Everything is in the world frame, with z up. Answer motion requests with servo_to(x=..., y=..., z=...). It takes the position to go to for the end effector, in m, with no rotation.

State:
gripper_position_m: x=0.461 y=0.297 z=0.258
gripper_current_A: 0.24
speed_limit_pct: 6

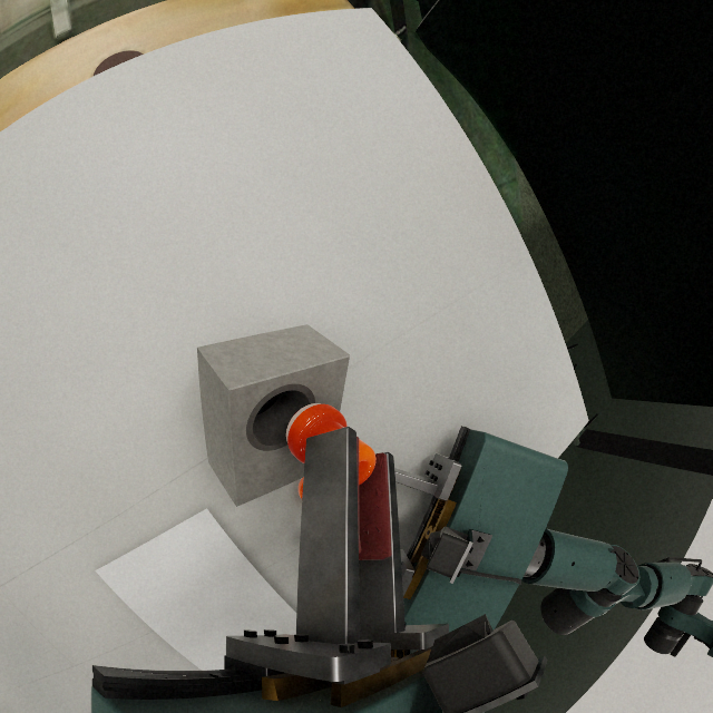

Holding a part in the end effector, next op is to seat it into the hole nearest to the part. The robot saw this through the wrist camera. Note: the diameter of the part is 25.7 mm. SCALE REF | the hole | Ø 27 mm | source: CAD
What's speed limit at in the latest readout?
6%
